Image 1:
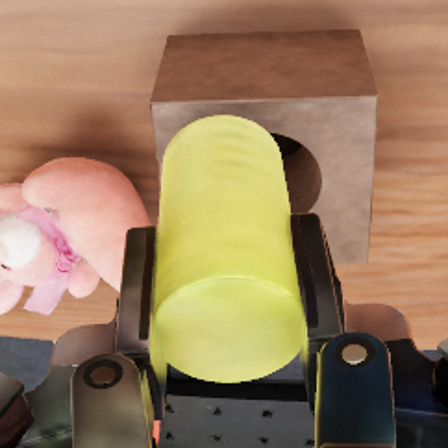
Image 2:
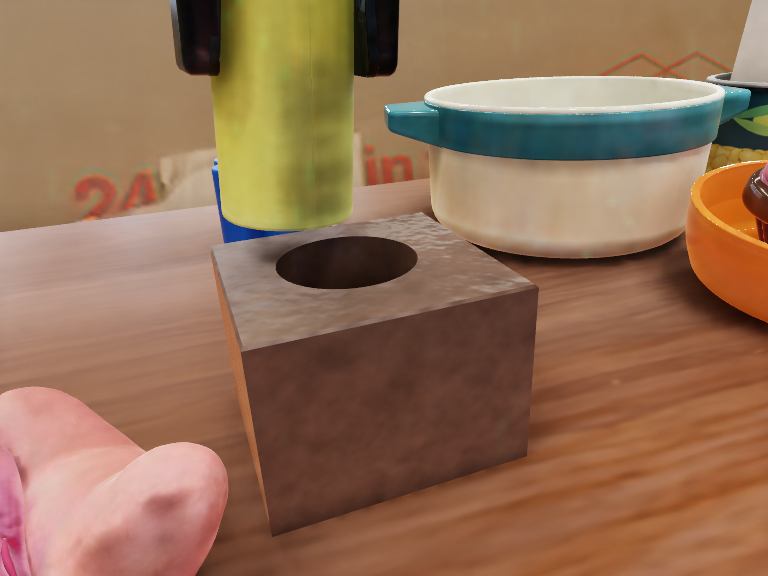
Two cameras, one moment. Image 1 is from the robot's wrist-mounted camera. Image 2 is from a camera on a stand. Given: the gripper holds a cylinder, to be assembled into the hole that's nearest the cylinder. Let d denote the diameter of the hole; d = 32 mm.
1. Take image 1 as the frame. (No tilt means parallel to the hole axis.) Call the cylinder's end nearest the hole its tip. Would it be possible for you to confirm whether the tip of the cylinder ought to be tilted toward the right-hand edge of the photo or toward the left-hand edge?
It ought to be tilted toward the right-hand edge.

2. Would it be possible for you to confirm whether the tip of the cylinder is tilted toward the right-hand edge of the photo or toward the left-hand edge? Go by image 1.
It is tilted toward the left-hand edge.

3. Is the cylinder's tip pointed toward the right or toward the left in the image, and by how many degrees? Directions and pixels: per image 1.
Toward the left, 4°

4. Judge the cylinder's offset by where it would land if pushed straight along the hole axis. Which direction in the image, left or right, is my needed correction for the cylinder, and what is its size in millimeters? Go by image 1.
Right, 10.7 mm

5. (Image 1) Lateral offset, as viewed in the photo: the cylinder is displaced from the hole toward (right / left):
Left

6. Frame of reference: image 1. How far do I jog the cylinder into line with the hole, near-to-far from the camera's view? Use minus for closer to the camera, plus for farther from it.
+11.3 mm

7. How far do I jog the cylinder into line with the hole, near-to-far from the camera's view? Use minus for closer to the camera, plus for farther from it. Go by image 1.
+11.3 mm

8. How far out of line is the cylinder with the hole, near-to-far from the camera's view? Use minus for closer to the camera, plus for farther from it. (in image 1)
-11.3 mm
